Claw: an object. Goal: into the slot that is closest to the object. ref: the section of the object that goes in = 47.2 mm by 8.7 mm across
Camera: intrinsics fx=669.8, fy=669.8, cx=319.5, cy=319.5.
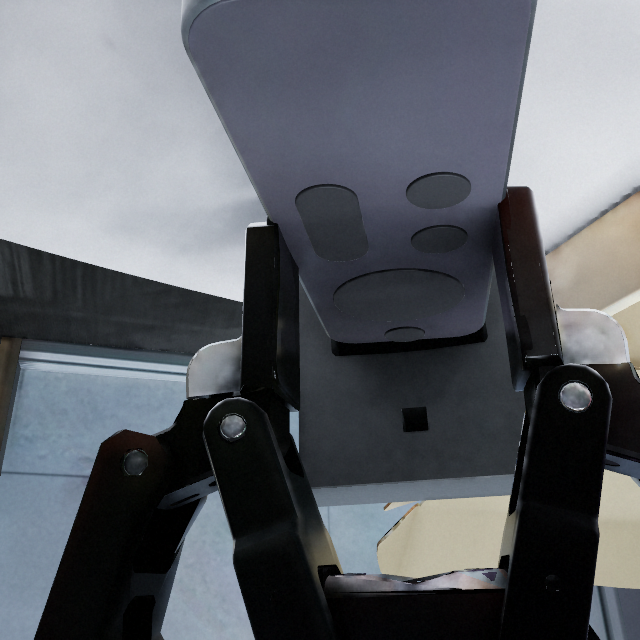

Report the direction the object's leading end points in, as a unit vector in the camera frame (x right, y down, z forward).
[0.17, 0.35, 0.92]
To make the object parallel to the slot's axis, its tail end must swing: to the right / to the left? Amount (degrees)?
0°
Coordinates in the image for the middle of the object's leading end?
(405, 329)
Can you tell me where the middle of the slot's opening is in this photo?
(407, 336)
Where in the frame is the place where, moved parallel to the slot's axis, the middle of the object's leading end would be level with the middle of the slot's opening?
(406, 334)
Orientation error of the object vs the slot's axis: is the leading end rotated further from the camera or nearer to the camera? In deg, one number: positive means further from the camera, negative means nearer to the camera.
6
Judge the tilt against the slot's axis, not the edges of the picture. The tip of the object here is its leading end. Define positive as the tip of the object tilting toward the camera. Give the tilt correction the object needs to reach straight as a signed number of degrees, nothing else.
6
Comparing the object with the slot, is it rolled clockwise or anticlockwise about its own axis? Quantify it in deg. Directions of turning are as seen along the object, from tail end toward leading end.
2° clockwise
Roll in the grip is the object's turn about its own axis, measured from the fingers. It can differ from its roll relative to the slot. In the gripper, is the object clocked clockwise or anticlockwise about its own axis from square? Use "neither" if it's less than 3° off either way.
neither
